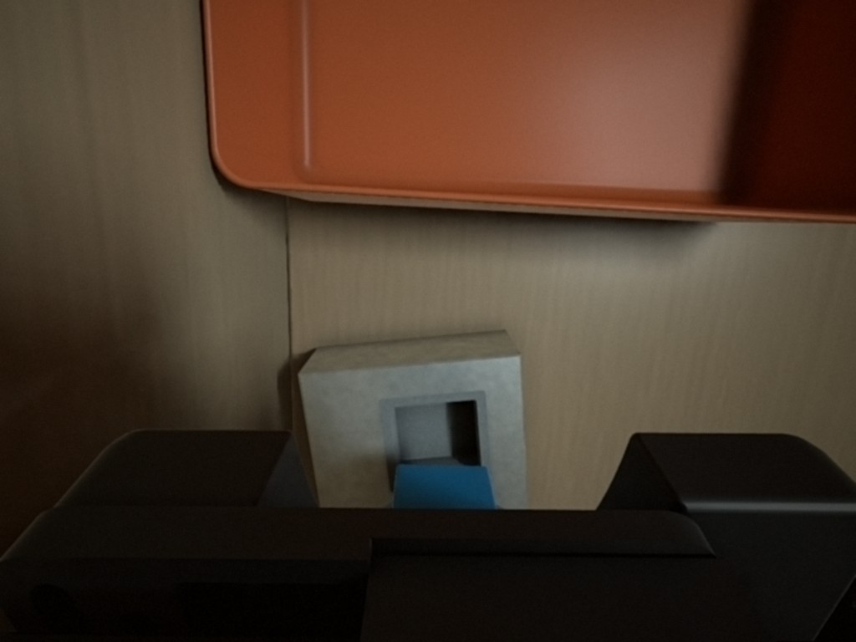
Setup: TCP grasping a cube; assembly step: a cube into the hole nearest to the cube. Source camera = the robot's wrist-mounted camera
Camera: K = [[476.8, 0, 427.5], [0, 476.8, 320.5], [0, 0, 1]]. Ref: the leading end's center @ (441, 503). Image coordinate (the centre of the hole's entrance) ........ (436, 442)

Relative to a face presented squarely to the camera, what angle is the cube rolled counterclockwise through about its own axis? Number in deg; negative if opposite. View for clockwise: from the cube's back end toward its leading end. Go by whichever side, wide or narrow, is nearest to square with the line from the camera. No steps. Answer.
-3.7
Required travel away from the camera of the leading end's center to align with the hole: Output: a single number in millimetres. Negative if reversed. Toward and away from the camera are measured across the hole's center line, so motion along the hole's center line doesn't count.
-9
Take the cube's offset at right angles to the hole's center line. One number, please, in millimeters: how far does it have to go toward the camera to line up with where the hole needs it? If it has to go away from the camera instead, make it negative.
+9 mm
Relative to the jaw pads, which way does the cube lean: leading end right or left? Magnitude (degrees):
Hard to tell from this view: probably between 10.0 degrees left and 22.0 degrees right. A closer look or another angle would help.
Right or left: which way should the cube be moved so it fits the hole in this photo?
left
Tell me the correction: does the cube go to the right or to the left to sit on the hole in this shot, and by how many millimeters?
To the left, 1 millimeter
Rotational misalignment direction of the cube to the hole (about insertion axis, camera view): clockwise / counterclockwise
clockwise
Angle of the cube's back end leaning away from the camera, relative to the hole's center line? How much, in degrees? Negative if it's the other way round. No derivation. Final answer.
0.7
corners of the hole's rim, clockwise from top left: (388, 407), (476, 399), (482, 477), (398, 484)
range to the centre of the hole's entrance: 18.7 cm
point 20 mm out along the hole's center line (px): (437, 471)
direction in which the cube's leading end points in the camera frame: [0.00, -0.25, 0.97]
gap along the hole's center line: 24 mm
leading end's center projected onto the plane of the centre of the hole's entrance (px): (439, 464)
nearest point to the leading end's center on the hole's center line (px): (437, 479)
